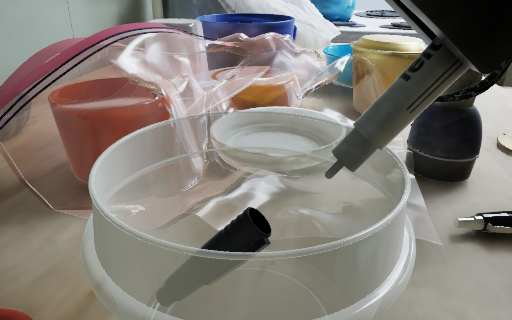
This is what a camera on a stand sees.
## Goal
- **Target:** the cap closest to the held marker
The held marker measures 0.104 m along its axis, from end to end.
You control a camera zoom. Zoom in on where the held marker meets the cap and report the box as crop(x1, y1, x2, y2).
crop(200, 30, 490, 320)
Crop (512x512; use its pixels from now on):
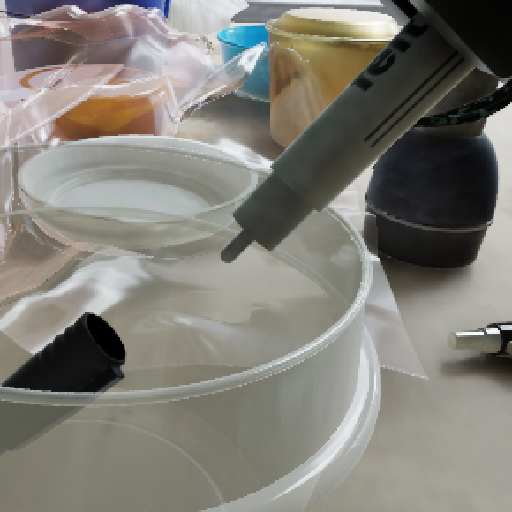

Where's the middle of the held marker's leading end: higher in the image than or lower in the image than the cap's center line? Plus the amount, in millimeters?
lower, 2.4 mm

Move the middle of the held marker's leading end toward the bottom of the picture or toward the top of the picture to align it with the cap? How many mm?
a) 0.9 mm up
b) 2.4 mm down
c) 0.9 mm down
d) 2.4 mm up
d

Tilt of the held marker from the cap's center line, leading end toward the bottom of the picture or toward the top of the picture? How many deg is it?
down, 6 degrees

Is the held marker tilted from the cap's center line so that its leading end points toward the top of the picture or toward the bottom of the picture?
down

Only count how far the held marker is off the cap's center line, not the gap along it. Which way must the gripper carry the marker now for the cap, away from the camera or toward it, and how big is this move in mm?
Away from the camera, 7.4 mm.

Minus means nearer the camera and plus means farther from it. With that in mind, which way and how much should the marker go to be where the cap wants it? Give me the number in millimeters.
+7.4 mm

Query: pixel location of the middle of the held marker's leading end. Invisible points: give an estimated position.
(222, 261)

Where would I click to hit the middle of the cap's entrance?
(105, 337)

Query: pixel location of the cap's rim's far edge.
(114, 330)

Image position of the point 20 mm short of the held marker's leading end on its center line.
(309, 175)

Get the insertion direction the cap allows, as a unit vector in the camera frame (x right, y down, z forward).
[-0.72, 0.63, 0.29]

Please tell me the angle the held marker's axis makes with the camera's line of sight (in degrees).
77 degrees

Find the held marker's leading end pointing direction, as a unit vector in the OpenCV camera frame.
[-0.64, 0.70, 0.32]

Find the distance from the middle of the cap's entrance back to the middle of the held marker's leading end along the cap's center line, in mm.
28.4 mm

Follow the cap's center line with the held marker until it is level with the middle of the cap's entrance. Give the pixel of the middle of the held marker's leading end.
(101, 356)

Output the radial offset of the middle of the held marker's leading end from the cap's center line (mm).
7.8 mm
